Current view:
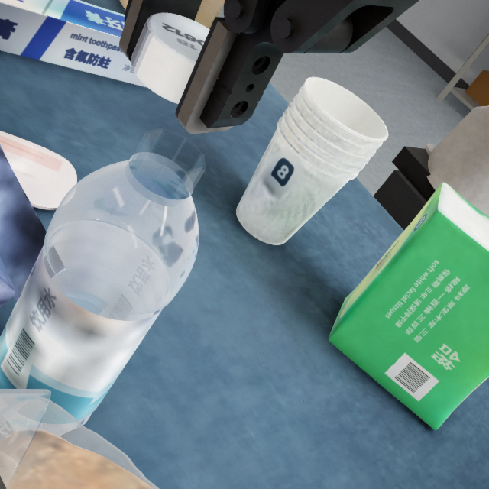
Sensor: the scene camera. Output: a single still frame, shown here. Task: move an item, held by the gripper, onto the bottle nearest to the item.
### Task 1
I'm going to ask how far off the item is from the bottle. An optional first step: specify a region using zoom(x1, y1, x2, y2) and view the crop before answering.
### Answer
zoom(20, 20, 240, 240)
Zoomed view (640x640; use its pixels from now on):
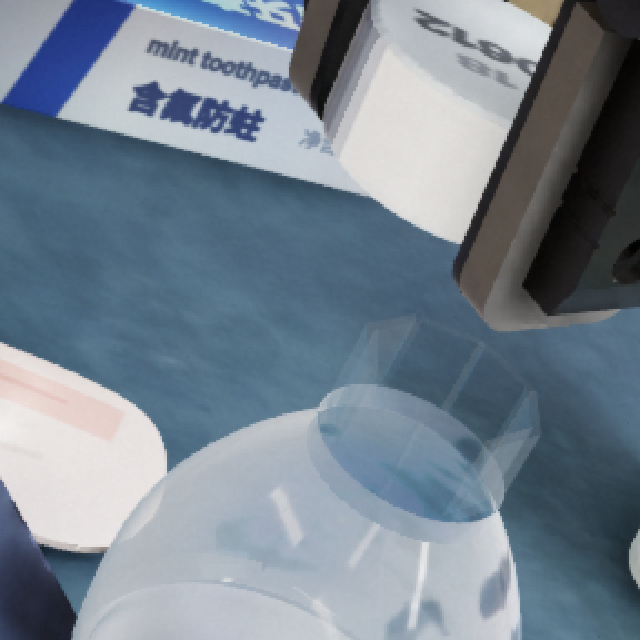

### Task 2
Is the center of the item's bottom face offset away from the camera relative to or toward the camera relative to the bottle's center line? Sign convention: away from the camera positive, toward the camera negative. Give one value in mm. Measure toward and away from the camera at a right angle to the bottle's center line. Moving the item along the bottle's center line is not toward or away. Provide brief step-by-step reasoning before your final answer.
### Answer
Leading end at (446, 176), bottle at (455, 378)
Gap along the axis ≈ 25.7 mm
Pushed straight on, it lands at (354, 350)
Its miss has a component of 25.3 px toward the camera
Scale that way ≈ 4.04 px/mm
Offset = 25.3 / 4.04 = 6.3 mm
Answer: -6.3

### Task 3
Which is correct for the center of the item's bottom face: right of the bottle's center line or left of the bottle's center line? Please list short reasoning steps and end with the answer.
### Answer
Leading end at (446, 176), bottle at (455, 378)
Gap along the axis ≈ 25.7 mm
Pushed straight on, it lands at (354, 350)
Its miss has a component of 101.7 px left
Scale that way ≈ 8.32 px/mm
Offset = 101.7 / 8.32 = 12.2 mm
Answer: left

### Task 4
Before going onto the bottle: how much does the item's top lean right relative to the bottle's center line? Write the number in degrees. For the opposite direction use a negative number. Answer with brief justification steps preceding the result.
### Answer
Leading end at (446, 176)
10 mm back along its center line: (482, 101)
If it were straight, that would be at (486, 102)
The difference has a component of 3.7 px left
At about 9.27 px/mm, that's 3.7 / 9.27 = 0.4 mm
Its top leans asin(0.4 / 10) = 2° that way, so its leading end points right
Answer: -2

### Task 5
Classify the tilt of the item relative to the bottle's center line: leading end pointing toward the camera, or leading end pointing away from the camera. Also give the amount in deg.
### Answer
away, 2°

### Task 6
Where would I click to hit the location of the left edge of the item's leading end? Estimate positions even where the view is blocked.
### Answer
(324, 109)

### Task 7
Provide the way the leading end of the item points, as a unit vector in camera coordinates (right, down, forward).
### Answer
[-0.45, 0.68, 0.58]

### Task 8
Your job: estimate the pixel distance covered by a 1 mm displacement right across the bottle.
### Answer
8.2

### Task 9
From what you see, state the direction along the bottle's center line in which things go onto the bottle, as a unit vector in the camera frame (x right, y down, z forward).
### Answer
[-0.49, 0.68, 0.54]

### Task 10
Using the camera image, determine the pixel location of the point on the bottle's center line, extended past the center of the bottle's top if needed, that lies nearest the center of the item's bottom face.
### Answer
(550, 211)

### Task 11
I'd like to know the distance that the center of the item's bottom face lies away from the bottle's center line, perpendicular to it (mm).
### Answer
13.7 mm
